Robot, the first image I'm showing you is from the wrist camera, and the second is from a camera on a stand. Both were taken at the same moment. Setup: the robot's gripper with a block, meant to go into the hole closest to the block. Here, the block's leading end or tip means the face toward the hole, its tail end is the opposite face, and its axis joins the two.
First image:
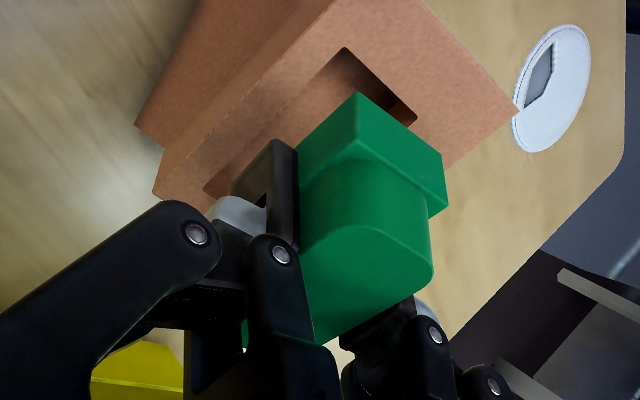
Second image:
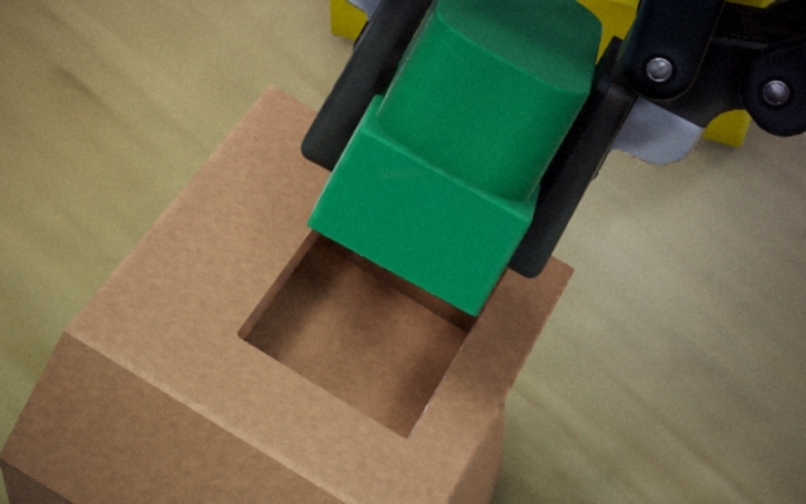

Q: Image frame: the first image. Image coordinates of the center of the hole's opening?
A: (307, 154)
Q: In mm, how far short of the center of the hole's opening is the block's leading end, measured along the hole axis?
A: 19.4 mm
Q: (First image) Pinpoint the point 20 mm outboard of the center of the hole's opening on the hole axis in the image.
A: (311, 190)
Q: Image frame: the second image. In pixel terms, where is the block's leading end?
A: (412, 214)
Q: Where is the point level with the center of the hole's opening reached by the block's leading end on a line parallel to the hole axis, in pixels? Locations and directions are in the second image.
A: (363, 297)
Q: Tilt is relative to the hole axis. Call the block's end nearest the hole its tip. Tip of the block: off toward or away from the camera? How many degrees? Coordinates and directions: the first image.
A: Toward, 9°
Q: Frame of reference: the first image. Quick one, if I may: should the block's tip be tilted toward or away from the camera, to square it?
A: Away
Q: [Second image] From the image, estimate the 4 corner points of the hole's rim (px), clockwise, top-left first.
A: (355, 170), (510, 265), (408, 440), (235, 335)
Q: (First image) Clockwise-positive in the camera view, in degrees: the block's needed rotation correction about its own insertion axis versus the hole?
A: 5°
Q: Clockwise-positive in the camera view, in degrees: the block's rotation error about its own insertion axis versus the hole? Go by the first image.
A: -5°
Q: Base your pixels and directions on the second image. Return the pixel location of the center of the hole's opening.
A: (380, 298)
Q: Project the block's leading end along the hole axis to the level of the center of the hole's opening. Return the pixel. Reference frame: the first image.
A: (318, 154)
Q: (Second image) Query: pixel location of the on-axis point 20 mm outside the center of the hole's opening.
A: (430, 213)
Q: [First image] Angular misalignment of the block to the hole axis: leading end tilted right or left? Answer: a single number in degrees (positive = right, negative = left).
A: 9
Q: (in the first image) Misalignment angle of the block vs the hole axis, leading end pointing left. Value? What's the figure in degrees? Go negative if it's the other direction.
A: -9
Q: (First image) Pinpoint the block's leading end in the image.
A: (323, 188)
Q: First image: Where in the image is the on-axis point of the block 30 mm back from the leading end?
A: (316, 272)
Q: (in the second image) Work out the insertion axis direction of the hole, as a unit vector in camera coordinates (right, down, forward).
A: [-0.43, 0.73, 0.52]
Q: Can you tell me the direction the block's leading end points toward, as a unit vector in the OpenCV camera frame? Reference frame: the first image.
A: [0.06, -0.71, 0.70]
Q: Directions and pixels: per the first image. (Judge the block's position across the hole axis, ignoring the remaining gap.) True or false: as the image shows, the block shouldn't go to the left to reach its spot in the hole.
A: False
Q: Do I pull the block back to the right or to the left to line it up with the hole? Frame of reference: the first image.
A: left
